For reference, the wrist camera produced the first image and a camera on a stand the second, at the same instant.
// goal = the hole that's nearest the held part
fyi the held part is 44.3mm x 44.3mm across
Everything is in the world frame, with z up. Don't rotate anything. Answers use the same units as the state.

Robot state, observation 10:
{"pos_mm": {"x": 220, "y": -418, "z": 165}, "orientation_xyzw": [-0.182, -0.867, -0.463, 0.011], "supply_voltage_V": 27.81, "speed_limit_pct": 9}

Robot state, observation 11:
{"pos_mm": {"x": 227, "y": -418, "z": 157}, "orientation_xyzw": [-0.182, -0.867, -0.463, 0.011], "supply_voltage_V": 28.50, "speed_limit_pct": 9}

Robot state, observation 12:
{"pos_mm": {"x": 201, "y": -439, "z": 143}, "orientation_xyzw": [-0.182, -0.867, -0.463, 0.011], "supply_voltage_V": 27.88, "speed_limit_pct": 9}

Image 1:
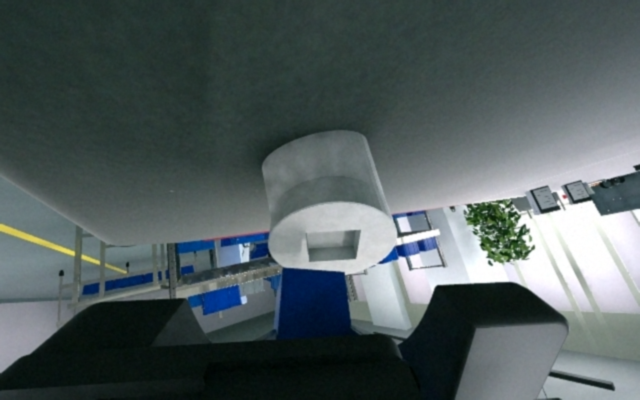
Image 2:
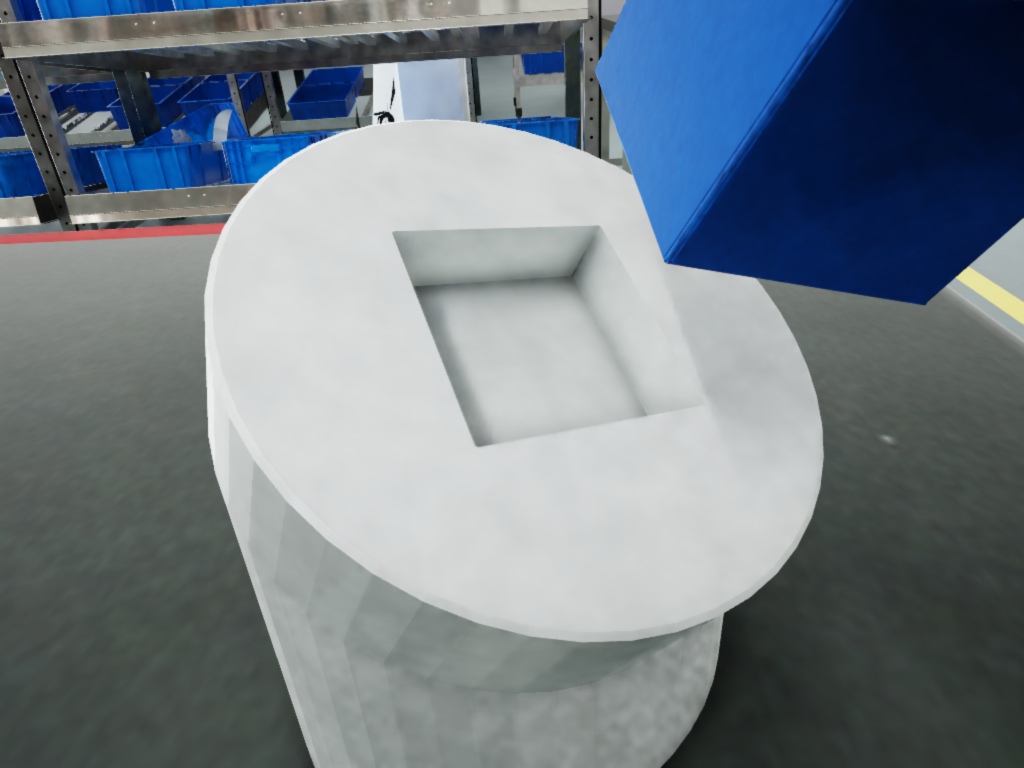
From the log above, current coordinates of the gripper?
{"x": 201, "y": -439, "z": 143}

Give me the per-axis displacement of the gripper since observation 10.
{"x": -19, "y": -21, "z": -22}
